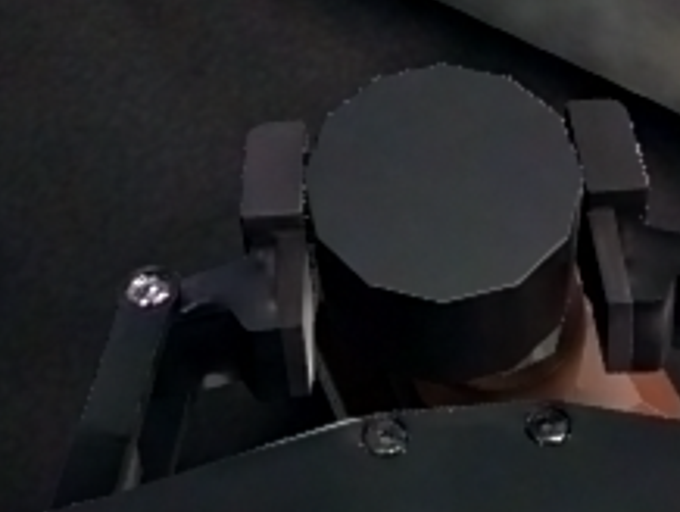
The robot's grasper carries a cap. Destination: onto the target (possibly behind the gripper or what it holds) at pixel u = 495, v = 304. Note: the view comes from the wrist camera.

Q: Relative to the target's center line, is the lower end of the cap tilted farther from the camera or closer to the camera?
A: closer
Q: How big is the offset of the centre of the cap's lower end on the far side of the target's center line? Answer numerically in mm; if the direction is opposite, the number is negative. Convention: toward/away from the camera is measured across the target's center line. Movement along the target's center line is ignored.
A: 2.7
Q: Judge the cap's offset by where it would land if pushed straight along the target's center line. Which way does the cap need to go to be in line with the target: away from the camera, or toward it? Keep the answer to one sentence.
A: It needs to go toward the camera.
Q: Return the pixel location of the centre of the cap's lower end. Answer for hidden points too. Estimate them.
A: (445, 264)
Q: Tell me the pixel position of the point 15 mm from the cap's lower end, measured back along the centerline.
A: (443, 204)
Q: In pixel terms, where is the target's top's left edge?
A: (405, 302)
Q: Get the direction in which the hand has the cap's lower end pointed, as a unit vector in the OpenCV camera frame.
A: [0.05, 0.67, 0.74]
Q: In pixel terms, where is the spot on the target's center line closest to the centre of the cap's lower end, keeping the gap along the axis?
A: (496, 283)
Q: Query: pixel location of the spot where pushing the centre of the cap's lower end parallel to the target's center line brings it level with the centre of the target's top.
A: (446, 285)
